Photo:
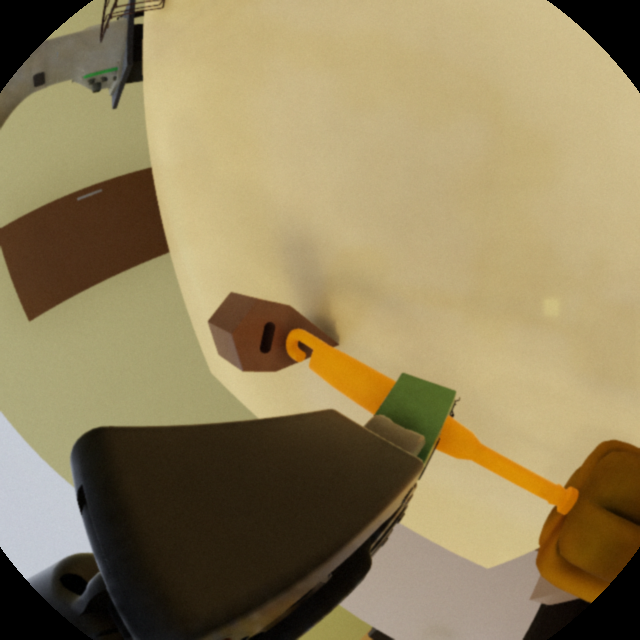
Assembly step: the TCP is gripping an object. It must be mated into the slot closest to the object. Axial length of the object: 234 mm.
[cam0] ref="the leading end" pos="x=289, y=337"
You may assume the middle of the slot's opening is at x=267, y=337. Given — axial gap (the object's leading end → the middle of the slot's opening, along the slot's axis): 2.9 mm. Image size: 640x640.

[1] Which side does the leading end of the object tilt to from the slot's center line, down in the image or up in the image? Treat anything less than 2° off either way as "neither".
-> Up
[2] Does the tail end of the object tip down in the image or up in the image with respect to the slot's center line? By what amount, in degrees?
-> Down, 8.3°
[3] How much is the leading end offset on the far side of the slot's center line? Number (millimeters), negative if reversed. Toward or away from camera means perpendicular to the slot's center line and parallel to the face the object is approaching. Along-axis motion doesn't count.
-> 12
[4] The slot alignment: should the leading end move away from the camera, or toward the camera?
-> Toward
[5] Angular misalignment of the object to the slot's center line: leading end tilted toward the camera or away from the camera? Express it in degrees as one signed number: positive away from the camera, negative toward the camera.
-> 1.0
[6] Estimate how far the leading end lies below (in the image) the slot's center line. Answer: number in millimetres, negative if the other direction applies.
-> -4
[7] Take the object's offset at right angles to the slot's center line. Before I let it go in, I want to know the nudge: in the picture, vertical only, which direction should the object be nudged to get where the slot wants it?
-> Down
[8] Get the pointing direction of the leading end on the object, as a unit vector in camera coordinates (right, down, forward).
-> [-0.64, -0.32, 0.70]
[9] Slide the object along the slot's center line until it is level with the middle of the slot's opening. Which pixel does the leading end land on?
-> x=286, y=336
